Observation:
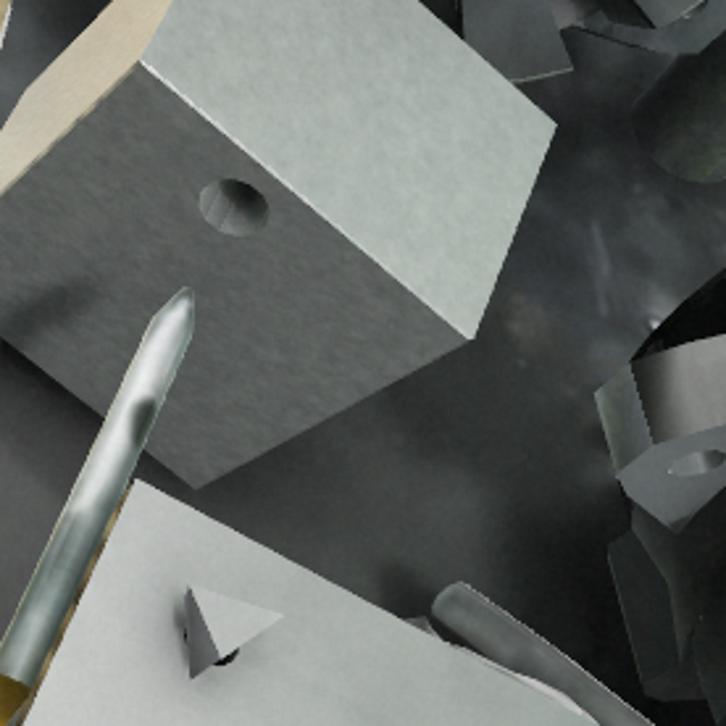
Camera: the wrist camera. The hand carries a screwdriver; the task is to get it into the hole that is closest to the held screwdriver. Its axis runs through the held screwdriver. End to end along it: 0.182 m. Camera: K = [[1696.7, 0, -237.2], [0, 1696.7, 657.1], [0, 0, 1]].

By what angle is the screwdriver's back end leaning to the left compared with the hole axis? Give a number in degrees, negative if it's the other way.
-1
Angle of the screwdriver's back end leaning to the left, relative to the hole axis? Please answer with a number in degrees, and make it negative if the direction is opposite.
-1
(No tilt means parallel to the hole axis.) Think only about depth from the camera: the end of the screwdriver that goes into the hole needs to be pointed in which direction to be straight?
Toward the camera
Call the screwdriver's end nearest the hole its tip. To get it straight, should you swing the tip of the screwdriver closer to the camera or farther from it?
closer
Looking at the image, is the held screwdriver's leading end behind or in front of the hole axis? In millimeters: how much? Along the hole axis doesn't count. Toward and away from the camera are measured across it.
2.2 mm in front
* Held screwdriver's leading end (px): (187, 292)
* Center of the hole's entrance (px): (233, 208)
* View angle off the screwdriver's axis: 39°
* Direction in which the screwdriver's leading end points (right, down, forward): [0.41, -0.72, 0.56]
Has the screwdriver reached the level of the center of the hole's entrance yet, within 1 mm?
No
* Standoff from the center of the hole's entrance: 21.3 mm
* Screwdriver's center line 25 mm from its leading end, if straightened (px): (127, 413)
